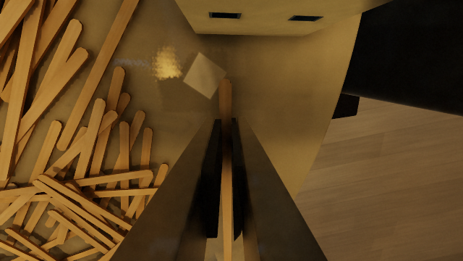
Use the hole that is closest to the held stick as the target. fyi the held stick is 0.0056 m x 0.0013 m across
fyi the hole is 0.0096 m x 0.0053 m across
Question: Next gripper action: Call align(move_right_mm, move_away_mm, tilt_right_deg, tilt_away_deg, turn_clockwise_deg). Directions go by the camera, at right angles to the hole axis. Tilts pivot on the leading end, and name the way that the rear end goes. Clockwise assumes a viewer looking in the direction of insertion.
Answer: align(0.1, -0.4, -1, 0, 15)
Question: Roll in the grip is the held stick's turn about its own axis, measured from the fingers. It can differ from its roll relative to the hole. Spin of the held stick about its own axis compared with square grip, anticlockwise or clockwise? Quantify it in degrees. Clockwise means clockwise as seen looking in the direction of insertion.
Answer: Unclear from this view: probably between 15 degrees clockwise and 21 degrees anticlockwise. A closer look or another angle would help.
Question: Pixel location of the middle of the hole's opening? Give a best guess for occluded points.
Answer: (224, 15)
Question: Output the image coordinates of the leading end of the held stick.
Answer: (225, 78)
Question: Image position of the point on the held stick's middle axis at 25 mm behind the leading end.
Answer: (226, 132)
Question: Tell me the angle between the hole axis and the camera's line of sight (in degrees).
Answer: 75
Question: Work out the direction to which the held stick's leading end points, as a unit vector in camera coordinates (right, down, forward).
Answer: [0.00, -0.93, -0.38]
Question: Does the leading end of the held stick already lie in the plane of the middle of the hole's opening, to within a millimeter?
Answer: no
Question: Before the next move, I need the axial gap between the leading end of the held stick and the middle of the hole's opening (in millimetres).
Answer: 22
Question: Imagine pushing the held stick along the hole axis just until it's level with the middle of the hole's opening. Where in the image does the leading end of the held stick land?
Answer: (224, 15)
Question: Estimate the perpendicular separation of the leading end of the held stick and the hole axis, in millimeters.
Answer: 0
